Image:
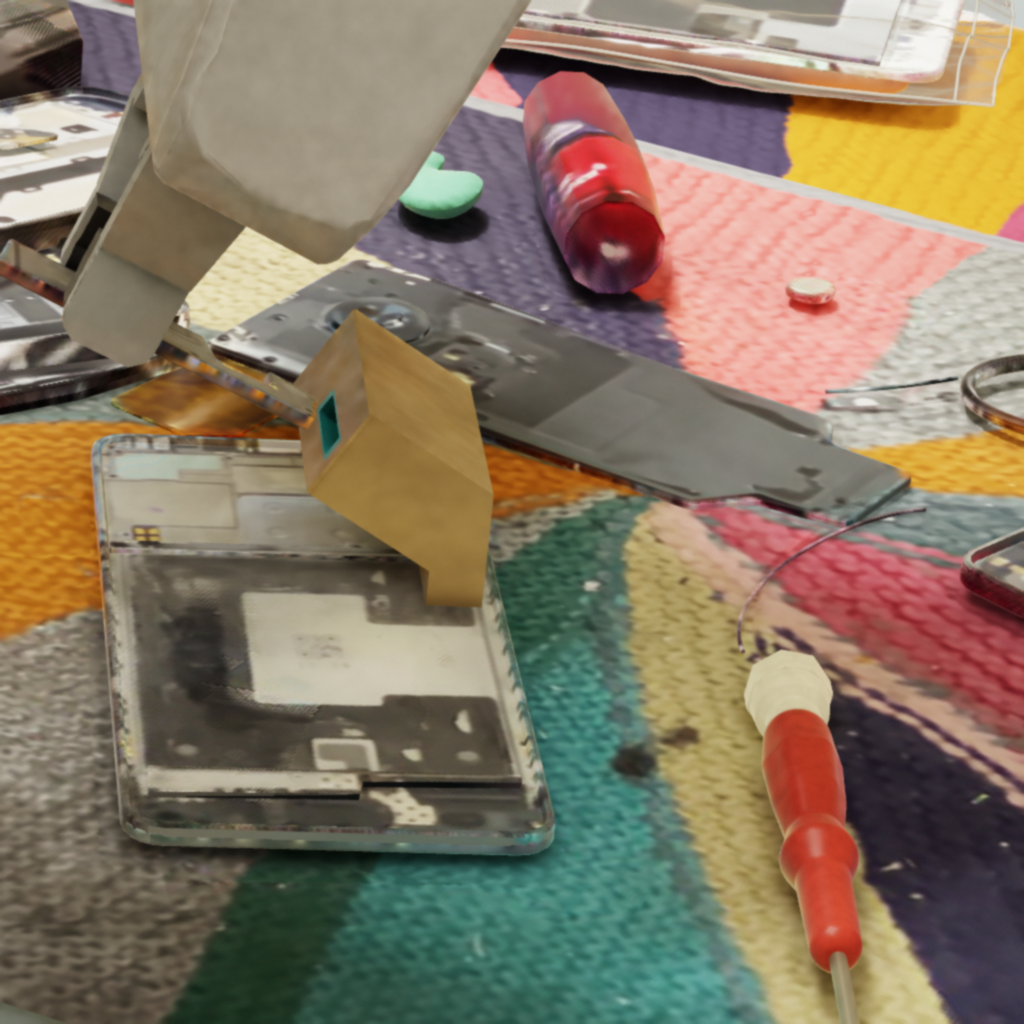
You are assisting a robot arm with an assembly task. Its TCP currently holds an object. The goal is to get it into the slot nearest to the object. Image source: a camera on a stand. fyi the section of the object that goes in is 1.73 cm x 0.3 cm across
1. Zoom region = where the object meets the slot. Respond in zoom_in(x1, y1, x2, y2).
zoom_in(140, 260, 390, 510)
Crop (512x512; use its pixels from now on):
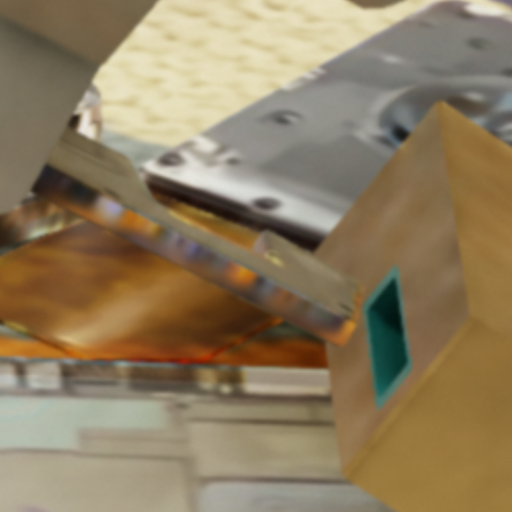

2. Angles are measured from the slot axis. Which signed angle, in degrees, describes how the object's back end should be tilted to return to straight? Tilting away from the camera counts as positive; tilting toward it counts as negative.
-7°

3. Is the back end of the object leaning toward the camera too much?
No

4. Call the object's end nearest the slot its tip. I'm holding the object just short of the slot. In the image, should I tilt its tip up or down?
Down

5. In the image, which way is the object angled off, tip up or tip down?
Tip up

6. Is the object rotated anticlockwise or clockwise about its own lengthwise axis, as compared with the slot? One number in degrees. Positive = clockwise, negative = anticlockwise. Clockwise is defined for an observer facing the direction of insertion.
-7

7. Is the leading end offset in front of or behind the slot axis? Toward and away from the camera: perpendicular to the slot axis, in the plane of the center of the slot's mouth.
in front

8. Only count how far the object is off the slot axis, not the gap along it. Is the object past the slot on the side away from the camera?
No
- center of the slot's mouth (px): (387,336)
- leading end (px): (361,319)
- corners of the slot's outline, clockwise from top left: (395,275), (407,363), (378,399), (366,310)
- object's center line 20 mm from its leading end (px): (167,219)
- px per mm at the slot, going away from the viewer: 3.3
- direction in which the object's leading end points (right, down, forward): [0.86, 0.45, 0.23]

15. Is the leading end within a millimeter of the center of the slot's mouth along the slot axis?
no
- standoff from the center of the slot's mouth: 4.5 mm
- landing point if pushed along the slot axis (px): (400,345)
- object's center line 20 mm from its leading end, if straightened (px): (184,203)
